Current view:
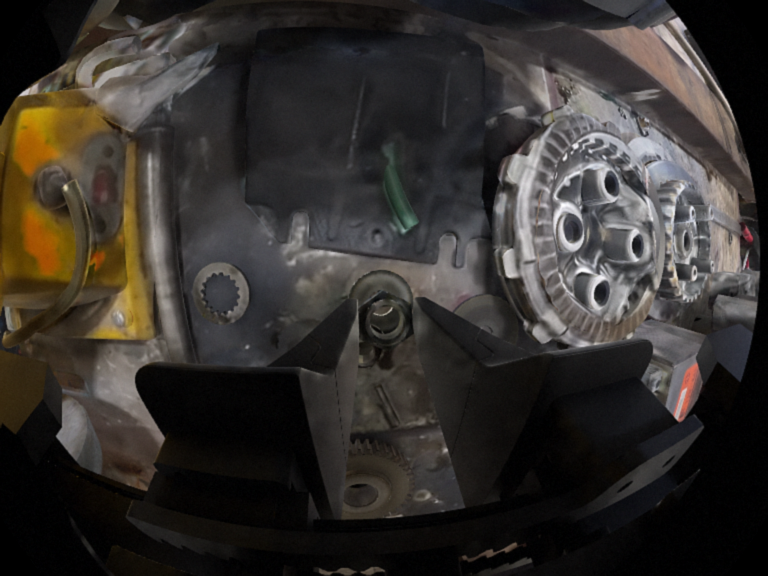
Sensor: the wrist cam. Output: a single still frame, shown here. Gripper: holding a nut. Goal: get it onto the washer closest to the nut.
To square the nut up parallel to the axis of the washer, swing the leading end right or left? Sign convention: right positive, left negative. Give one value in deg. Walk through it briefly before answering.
Leading end at x=384, y=318
10 mm back along its center line: x=386, y=323
If it were straight, that would be at x=389, y=325
The difference has a component of 2.6 px left
At about 2.75 px/mm, that's 2.6 / 2.75 = 0.9 mm
Its back end leans asin(0.9 / 10) = 5° that way, so its leading end points right
Final answer: -5

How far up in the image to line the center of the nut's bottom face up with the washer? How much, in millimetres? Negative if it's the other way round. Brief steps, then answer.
Leading end at x=384, y=318, washer at x=381, y=303
Gap along the axis ≈ 15.8 mm
Pushed straight on, it lands at x=378, y=310
Its miss has a component of 7.1 px down in the image
Scale that way ≈ 2.23 px/mm
Offset = 7.1 / 2.23 = 3.2 mm
Final answer: 3.2

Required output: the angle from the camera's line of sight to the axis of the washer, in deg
14

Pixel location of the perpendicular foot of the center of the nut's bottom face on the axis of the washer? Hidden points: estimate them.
x=388, y=310

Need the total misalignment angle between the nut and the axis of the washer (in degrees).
7
